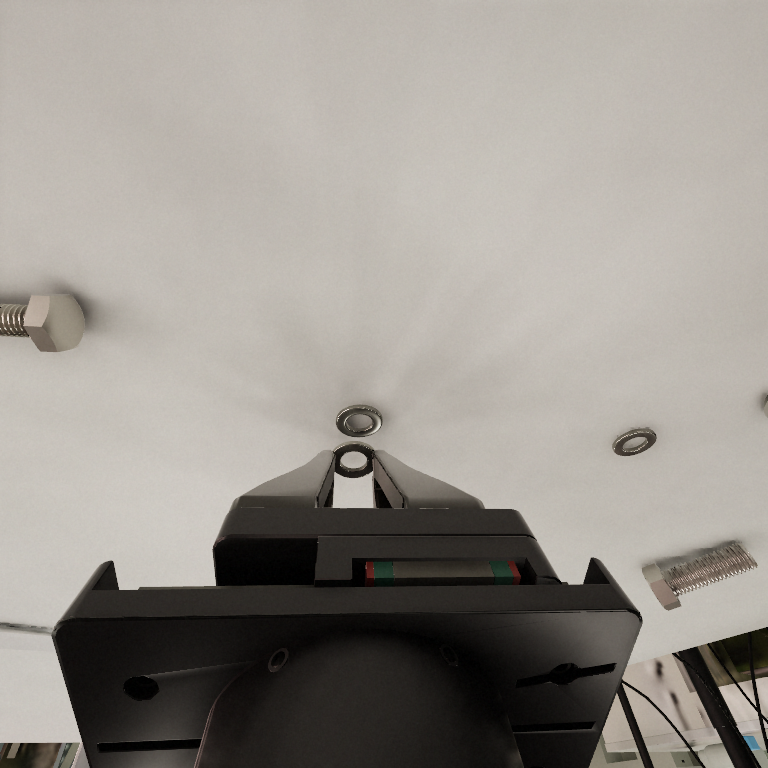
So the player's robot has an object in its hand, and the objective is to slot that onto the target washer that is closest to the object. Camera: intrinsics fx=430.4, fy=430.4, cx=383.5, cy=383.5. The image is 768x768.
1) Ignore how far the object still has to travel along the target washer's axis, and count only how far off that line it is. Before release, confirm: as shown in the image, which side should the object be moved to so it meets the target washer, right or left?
Right

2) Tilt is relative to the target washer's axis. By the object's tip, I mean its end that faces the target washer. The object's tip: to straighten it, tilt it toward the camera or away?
Toward, by 11°.

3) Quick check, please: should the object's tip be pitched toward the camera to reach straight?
Yes

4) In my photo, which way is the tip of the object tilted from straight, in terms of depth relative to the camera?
Away from the camera

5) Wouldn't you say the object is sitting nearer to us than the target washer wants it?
No
